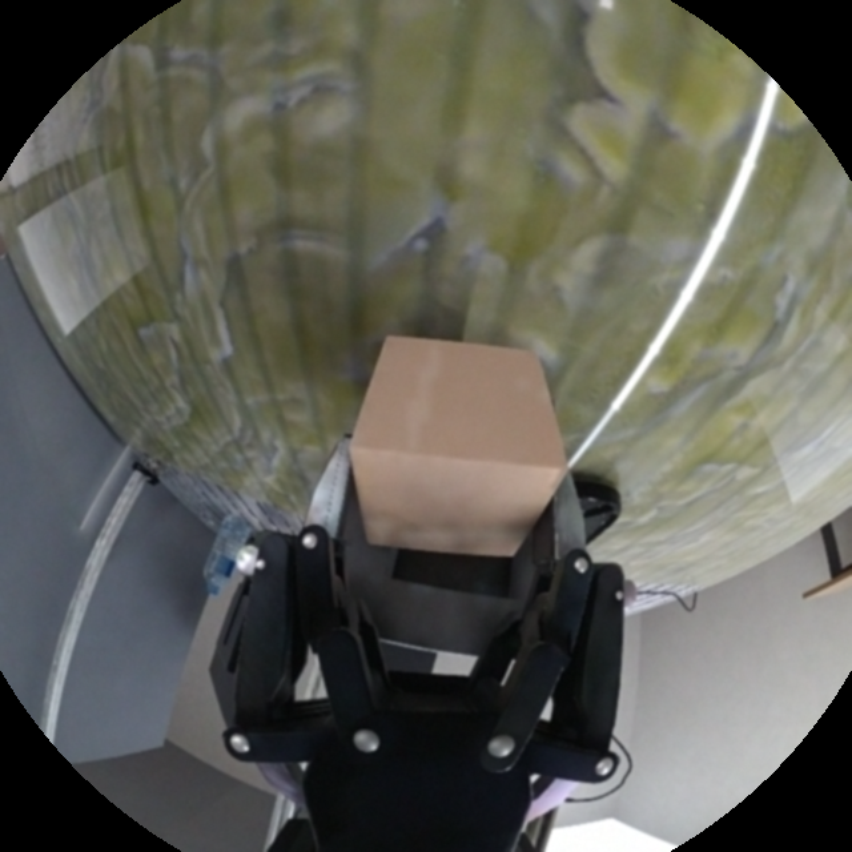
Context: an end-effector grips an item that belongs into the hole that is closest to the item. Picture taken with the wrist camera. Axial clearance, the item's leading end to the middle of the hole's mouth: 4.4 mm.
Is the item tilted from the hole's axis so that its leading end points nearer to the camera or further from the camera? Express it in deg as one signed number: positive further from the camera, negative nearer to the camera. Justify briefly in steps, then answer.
Leading end at (445, 492)
50 mm back along its center line: (459, 412)
If it were straight, that would be at (459, 424)
The difference has a component of 11.4 px further from the camera
At about 2.24 px/mm, that's 11.4 / 2.24 = 5.1 mm
Its rear end leans asin(5.1 / 50) = 6° that way, so its leading end points nearer to the camera
Answer: -6
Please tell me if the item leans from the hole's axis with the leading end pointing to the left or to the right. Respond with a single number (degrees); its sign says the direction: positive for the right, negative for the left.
+2
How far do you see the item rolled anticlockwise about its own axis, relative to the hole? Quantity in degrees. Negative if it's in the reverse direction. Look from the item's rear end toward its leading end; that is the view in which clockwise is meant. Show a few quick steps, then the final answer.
Across its leading end, its midline runs from (378, 485) to (510, 498)
Matched to the hole, that would run from (380, 480) to (510, 503)
So it's rolled about 6° anticlockwise
Answer: +6
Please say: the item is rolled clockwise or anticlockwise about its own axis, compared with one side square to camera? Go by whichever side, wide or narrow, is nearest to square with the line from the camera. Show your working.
Across its leading end, its midline runs from (378, 485) to (510, 498)
Square to the camera, that would run from (380, 480) to (510, 503)
So it's rolled about 5° anticlockwise
Answer: anticlockwise
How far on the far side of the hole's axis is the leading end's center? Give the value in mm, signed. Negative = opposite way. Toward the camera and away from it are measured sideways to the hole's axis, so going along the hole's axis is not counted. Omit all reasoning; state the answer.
+10.3
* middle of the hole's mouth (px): (468, 525)
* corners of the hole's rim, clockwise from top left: (414, 457), (535, 479), (529, 600), (383, 576)
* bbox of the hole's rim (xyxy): [383, 457, 535, 600]
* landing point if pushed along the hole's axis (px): (444, 497)
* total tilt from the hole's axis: 6 degrees
